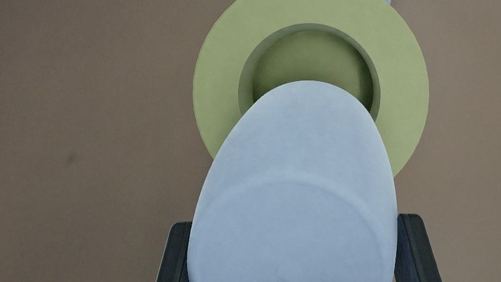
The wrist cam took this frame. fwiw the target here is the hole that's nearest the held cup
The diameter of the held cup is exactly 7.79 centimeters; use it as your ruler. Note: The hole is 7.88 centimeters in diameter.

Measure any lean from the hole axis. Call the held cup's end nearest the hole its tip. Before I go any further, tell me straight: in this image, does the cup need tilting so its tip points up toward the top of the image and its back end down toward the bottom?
No

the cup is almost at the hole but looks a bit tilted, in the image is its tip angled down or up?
its tip is angled up.

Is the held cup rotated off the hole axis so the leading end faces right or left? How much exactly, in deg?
left, 1°

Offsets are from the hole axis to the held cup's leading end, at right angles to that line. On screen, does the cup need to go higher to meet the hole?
Yes

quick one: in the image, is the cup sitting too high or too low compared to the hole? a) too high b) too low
b

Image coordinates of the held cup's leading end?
(308, 152)

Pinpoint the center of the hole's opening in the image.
(308, 95)

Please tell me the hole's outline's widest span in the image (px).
143 px

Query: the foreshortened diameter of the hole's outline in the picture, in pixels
141 px

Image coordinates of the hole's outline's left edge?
(238, 95)

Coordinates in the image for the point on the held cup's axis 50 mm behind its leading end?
(302, 187)

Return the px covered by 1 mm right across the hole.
1.8

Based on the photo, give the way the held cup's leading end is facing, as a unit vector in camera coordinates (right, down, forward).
[0.04, -0.14, 0.99]

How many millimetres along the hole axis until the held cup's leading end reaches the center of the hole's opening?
Hard to tell when looking along the axis: about 0 to 21 mm. A look from the side would settle it.

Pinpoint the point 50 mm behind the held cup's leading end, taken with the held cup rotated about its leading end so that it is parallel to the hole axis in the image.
(299, 179)

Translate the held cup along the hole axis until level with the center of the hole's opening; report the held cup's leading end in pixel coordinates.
(308, 149)
